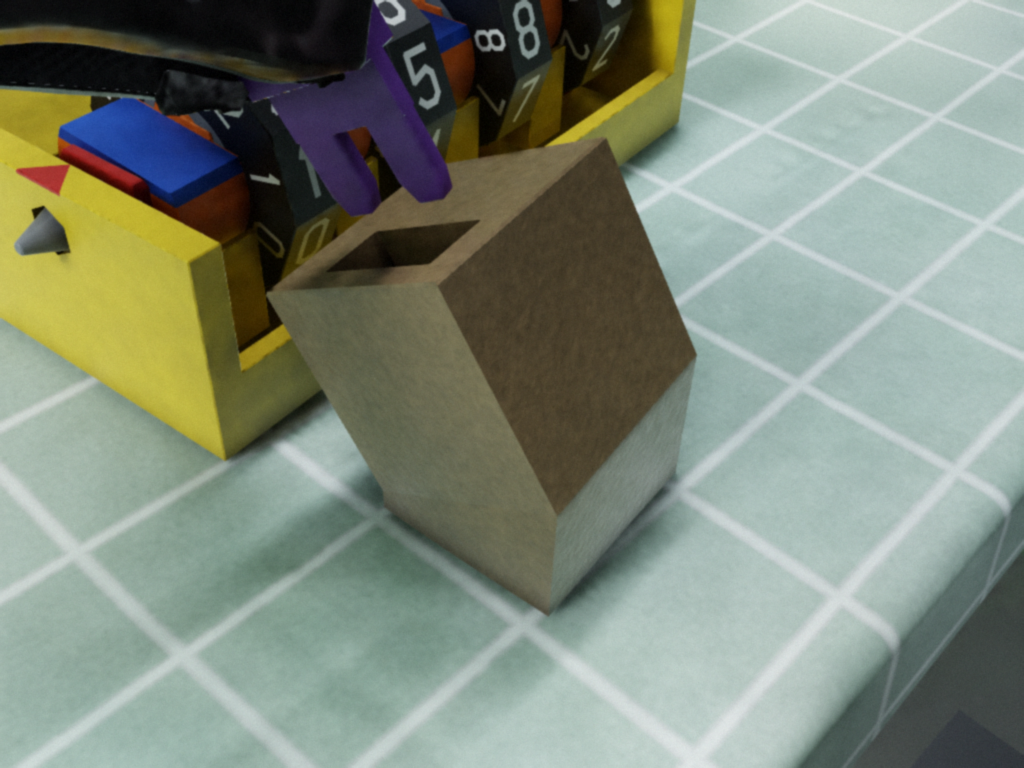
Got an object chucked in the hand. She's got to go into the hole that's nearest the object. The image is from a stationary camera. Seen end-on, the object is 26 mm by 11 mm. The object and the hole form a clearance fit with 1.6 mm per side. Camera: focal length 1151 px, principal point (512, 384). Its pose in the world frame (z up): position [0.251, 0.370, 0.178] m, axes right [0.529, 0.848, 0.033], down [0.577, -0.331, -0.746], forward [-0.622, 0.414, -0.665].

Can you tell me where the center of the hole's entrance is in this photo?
(400, 246)
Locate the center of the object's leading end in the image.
(401, 204)
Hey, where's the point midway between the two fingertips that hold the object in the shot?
(294, 48)
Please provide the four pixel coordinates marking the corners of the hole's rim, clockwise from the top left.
(324, 272), (376, 231), (481, 219), (429, 264)
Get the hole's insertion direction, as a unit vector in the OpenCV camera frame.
[0.41, 0.81, 0.43]
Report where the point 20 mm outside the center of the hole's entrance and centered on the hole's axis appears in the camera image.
(346, 144)
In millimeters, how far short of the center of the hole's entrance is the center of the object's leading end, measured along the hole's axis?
5 mm
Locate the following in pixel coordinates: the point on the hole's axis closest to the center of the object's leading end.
(387, 220)
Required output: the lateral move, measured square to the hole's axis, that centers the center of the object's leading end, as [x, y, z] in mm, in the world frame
[4.1, -4.9, 0.5]
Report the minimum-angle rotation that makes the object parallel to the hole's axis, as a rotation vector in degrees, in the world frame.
[-4, -4, -3]
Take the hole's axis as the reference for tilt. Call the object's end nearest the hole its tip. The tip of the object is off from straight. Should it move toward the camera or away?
toward
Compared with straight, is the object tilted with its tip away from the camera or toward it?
It's tilted with its tip away from the camera.
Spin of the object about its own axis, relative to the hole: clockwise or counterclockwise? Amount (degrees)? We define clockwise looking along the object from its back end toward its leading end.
9° counterclockwise
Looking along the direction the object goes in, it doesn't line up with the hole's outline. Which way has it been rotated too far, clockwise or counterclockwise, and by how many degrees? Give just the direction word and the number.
counterclockwise 9
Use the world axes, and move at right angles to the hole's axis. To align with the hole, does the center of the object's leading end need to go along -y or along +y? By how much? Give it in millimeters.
5 mm -y
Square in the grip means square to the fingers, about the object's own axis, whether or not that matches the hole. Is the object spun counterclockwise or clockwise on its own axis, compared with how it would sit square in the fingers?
Counterclockwise
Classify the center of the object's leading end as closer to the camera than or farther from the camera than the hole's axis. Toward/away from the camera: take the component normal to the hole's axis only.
Farther
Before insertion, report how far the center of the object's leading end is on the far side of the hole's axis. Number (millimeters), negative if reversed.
5
